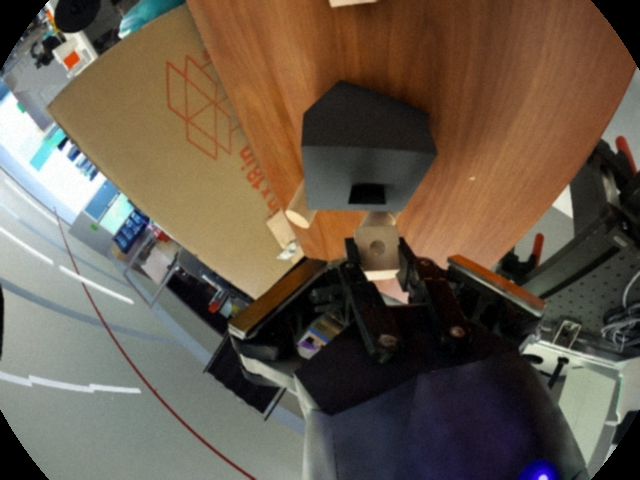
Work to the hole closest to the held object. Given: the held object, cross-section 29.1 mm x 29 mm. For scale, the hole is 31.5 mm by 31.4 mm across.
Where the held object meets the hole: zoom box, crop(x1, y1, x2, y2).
crop(310, 180, 470, 340)
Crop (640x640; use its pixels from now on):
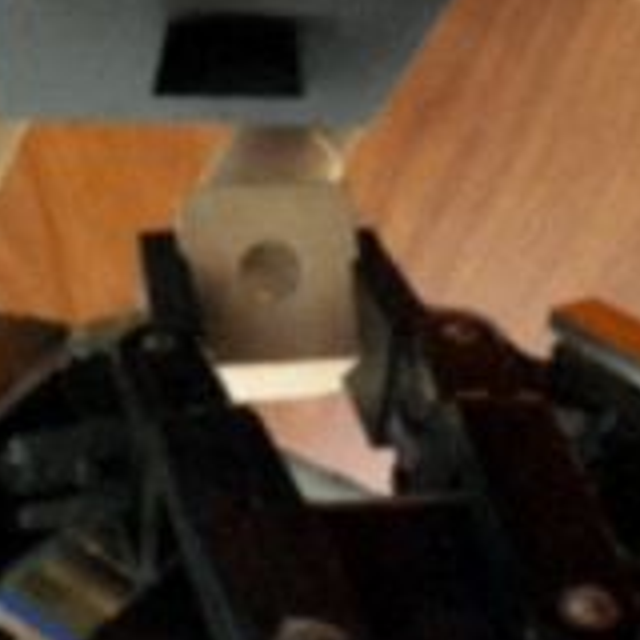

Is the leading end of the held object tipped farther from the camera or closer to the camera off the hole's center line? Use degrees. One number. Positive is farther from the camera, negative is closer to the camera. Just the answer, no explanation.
-0.4

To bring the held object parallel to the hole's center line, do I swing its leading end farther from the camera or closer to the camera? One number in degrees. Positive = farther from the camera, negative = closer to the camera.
0.4

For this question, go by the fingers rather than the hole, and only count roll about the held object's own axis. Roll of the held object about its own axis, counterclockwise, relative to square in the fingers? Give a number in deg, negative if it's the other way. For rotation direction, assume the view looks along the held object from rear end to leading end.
4.7

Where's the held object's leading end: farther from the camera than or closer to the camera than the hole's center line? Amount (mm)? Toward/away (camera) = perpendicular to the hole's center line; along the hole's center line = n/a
0.5 mm farther

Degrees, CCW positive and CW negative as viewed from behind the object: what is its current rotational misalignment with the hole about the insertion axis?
7.2°

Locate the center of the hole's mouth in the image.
(242, 59)

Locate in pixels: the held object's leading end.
(257, 214)

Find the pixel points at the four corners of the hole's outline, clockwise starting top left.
(169, 10), (343, 17), (302, 100), (151, 96)

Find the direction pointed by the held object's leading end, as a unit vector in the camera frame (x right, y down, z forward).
[0.00, -0.94, 0.35]

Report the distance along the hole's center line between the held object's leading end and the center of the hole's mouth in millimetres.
31.4 mm

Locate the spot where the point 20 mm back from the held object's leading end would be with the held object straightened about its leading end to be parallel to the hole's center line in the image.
(264, 323)

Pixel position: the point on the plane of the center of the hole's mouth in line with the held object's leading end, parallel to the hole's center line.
(243, 60)
